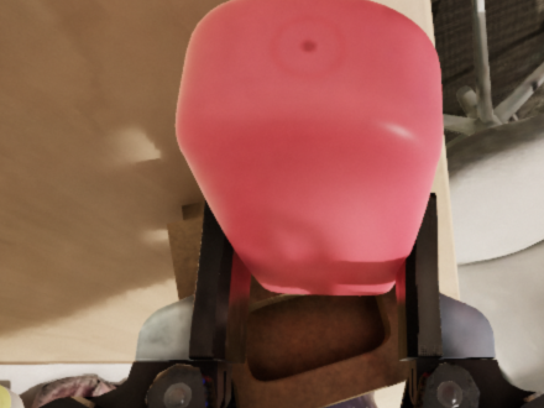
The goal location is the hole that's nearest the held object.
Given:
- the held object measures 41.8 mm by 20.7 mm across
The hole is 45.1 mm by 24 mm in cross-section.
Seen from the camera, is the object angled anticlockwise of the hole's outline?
No
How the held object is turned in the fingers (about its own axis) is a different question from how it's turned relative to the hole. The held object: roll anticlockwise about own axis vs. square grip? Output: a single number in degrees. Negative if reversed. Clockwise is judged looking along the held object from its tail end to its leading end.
-1
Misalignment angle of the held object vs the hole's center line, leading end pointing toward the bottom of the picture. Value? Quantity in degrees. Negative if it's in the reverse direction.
-1
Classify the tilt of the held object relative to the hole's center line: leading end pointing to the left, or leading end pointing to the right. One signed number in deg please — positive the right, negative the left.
3
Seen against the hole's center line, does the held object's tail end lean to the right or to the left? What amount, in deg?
left, 3°
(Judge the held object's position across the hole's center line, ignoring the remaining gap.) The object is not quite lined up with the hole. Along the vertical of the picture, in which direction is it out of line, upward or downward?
Upward
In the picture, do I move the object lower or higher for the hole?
Move it lower in the picture.
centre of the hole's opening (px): [314, 326]
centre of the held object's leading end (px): [328, 262]
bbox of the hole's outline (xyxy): [232, 270, 396, 389]
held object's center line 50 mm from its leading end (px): [323, 211]
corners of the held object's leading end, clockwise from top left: [263, 228], [394, 232], [394, 296], [257, 293]
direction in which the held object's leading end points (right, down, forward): [-0.07, 0.33, 0.94]
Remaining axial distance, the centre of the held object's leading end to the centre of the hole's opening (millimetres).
Hard to tell when looking along the axis: roughly 0 to 10 mm. A look from the side would help.
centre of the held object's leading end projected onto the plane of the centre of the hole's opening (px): [327, 263]
